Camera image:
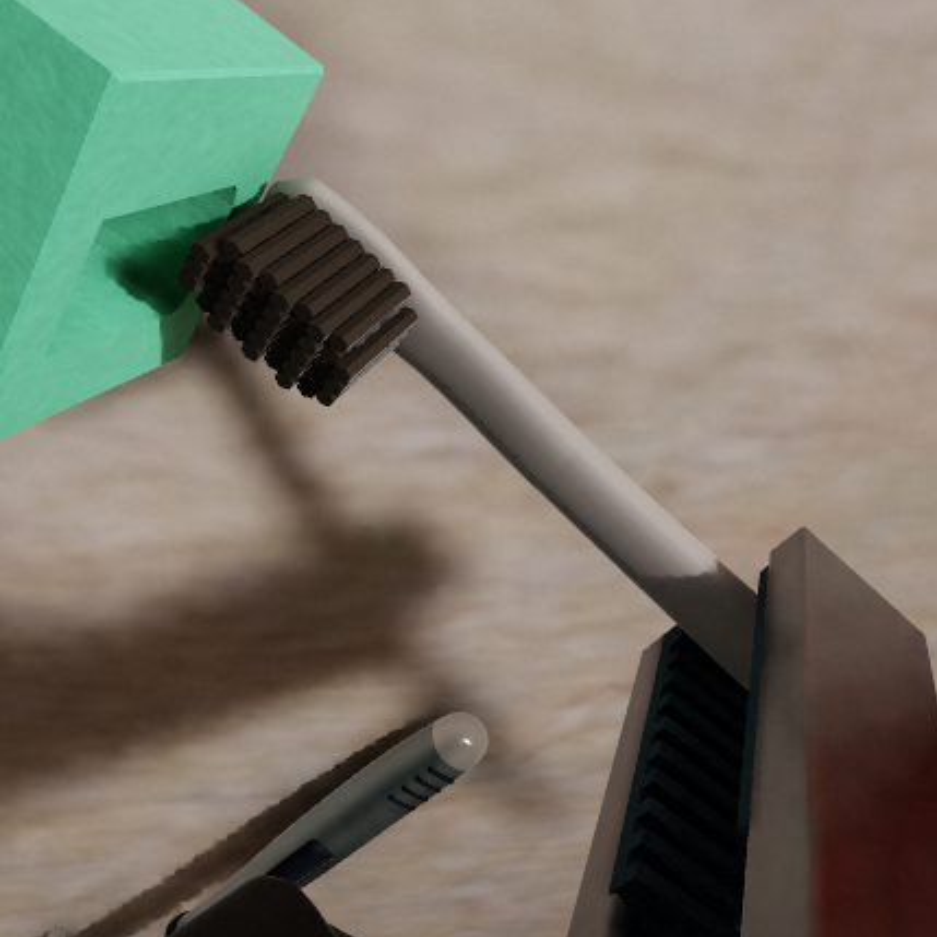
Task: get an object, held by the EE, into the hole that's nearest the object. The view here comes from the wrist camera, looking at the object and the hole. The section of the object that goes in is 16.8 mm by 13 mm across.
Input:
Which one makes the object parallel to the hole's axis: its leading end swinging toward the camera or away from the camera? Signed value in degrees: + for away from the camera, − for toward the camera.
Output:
6
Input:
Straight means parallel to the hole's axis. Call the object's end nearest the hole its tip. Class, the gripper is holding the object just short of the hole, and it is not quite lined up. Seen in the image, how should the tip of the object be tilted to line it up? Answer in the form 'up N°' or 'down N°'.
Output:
down 5°
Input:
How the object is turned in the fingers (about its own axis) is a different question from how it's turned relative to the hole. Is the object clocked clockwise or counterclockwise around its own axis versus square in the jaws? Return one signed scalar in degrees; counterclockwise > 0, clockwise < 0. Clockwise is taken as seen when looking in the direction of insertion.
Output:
17
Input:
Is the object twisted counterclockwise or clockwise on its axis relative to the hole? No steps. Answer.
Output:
counterclockwise
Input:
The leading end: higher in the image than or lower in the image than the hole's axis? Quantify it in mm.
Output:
higher, 9 mm
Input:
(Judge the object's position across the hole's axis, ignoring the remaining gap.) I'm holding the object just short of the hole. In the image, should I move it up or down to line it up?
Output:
down
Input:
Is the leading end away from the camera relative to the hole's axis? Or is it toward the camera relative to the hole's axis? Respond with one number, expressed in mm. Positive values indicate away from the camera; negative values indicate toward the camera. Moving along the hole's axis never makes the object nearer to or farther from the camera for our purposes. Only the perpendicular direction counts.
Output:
4
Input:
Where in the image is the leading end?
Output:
(229, 217)
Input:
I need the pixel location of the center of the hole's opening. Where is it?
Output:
(149, 267)
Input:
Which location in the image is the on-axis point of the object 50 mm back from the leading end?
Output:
(578, 525)
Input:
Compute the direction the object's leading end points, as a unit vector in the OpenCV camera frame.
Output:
[-0.71, -0.66, -0.23]
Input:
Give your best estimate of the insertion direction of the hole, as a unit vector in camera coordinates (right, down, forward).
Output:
[-0.79, -0.60, -0.14]
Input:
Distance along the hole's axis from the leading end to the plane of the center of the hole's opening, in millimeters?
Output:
1 mm
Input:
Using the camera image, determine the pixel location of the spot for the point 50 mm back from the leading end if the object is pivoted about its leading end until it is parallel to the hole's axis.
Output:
(608, 498)
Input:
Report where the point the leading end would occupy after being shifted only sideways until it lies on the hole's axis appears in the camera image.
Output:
(159, 275)
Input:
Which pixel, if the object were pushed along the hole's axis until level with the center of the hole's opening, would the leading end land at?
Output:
(220, 210)
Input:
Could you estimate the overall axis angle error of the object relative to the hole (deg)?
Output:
8°
